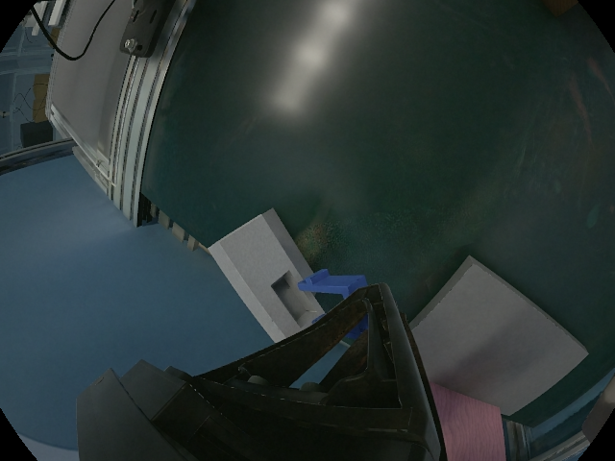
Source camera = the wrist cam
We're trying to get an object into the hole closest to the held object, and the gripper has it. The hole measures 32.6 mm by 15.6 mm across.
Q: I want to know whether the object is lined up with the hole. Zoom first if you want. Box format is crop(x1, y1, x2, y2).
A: crop(250, 240, 360, 350)
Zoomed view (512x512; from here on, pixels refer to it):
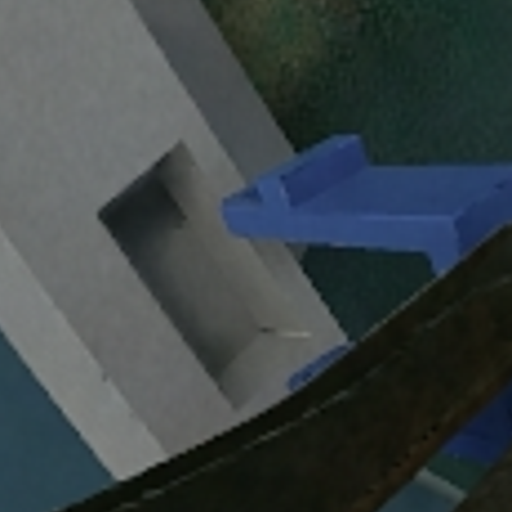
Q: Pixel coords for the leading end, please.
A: (285, 289)
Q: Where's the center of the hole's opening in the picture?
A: (209, 278)
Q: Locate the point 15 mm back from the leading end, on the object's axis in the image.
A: (357, 300)
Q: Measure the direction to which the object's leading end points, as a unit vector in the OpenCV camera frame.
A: [-0.57, 0.15, 0.81]
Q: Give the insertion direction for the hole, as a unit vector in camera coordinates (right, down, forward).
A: [-0.57, 0.22, 0.79]
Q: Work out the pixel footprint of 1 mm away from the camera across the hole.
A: 6.7
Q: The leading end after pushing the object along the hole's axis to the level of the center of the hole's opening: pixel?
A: (278, 289)
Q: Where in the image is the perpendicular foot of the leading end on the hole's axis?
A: (215, 279)
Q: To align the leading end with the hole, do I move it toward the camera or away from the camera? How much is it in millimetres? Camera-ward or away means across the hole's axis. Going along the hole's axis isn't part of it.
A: 10.9 mm toward
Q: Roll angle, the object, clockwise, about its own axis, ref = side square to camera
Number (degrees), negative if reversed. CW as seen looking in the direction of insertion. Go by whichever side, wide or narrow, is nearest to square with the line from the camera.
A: -34
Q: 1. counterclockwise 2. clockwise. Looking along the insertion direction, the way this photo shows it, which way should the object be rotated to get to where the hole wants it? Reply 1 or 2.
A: 1
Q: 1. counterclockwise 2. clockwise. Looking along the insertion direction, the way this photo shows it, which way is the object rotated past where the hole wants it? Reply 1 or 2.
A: 2
